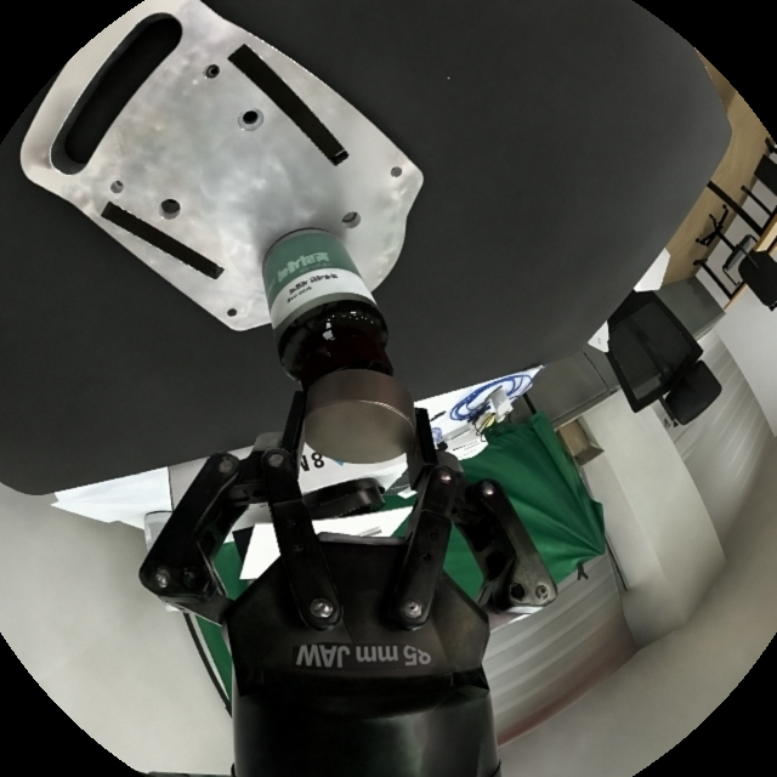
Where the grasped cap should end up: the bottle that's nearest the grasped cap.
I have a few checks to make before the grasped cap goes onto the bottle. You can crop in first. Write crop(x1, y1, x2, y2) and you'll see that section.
crop(260, 290, 450, 480)
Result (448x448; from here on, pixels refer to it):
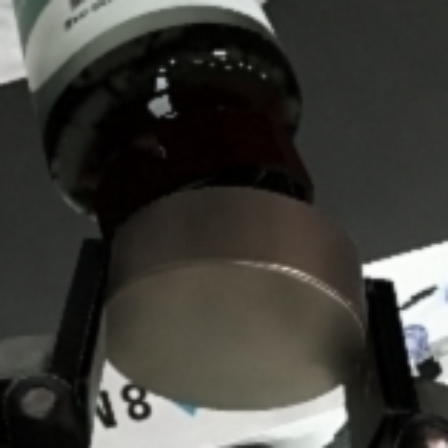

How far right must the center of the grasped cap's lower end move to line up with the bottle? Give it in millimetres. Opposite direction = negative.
-0.7

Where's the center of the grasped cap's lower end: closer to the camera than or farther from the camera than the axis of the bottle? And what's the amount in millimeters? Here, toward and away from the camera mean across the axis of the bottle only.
0.7 mm closer

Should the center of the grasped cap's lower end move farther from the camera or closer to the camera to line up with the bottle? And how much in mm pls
0.7 mm farther

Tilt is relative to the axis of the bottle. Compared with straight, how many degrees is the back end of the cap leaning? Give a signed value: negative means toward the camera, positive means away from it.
-15°

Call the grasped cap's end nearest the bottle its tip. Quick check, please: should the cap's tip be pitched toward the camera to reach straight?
Yes

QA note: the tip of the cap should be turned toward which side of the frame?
Left

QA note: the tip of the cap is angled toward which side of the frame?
Right
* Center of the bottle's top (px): (214, 233)
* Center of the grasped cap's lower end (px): (234, 276)
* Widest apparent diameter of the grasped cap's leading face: 256 px
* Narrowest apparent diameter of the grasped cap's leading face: 159 px
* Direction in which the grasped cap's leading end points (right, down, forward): [-0.01, -0.75, 0.66]
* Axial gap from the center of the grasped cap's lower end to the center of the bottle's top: 11.9 mm
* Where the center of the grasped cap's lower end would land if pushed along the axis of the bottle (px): (216, 230)
